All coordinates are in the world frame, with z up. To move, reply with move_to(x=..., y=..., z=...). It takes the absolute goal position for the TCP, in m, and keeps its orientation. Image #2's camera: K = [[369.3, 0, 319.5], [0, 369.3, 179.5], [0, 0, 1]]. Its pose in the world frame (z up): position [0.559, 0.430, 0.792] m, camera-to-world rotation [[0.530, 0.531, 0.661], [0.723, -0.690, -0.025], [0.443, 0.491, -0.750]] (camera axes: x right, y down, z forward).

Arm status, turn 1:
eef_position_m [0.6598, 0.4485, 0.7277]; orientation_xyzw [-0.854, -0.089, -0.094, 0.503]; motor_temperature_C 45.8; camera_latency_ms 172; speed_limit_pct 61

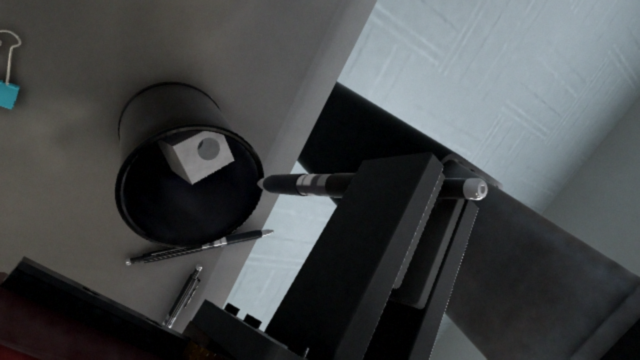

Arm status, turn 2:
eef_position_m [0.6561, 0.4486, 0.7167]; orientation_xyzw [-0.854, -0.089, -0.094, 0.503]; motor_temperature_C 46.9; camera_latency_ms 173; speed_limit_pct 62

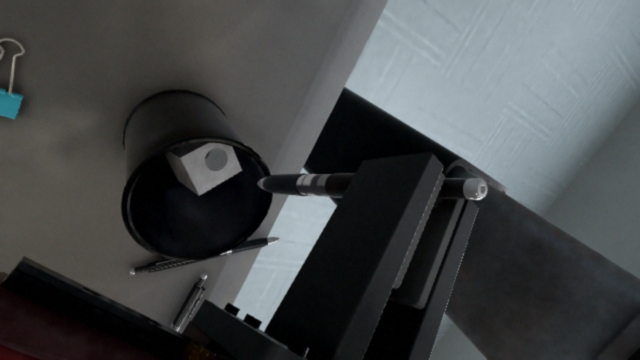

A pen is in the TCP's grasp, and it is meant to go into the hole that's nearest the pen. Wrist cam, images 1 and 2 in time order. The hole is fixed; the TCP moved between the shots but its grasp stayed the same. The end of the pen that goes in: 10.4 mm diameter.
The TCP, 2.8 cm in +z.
move_to(x=0.6561, y=0.4486, z=0.7447)

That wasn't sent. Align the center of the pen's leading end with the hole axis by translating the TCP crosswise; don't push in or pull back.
move_to(x=0.6465, y=0.4479, z=0.7169)

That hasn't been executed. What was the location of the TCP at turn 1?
[0.6598, 0.4485, 0.7277]
